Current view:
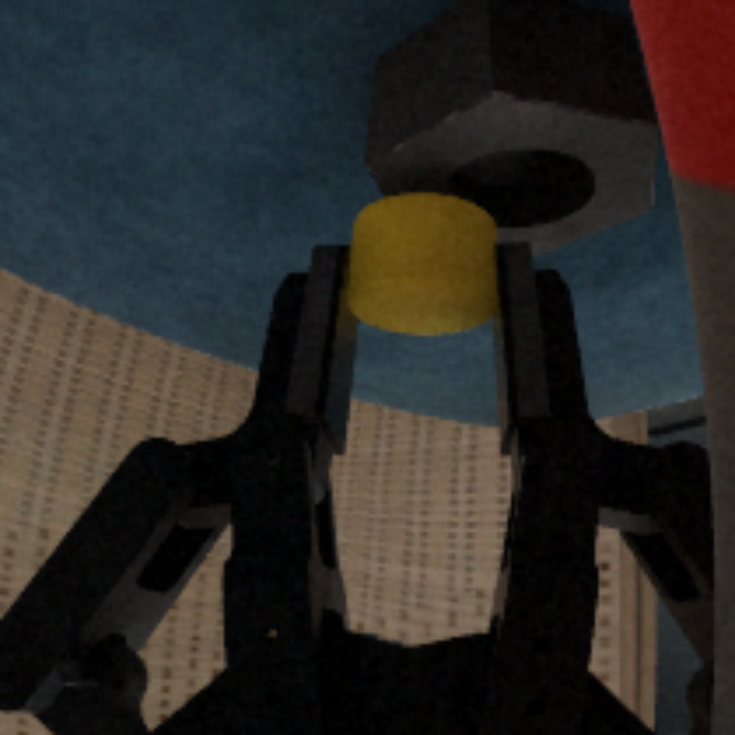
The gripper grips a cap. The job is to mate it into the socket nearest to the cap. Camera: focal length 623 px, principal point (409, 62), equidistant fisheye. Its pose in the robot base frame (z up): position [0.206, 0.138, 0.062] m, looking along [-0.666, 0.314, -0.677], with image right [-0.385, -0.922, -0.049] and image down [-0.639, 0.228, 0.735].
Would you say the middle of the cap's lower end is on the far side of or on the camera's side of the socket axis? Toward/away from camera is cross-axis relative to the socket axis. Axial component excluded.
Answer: far side

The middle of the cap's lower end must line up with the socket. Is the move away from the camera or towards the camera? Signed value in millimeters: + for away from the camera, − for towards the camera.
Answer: -5.3

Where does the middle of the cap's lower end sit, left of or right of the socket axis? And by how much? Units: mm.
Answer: left, 19.6 mm

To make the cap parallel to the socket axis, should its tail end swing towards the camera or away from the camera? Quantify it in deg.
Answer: away, 1 degree

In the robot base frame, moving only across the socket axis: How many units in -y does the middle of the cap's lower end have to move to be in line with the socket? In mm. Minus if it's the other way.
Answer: +20.3

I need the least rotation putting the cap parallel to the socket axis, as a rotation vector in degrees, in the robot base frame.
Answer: [-1, -1, 0]

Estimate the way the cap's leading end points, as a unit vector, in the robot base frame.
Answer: [-0.02, 0.01, -1.00]

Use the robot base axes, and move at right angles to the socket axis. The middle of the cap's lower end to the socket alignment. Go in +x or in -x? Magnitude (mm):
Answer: -x, 0.9 mm
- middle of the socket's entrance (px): (520, 192)
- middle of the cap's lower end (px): (425, 229)
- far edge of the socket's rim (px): (516, 227)
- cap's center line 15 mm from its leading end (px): (422, 295)
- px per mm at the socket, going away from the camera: 2.5
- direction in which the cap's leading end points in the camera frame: [0.05, -0.72, 0.69]
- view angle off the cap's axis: 61 degrees
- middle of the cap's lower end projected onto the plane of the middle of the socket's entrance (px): (425, 206)
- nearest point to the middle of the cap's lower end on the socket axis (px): (521, 215)
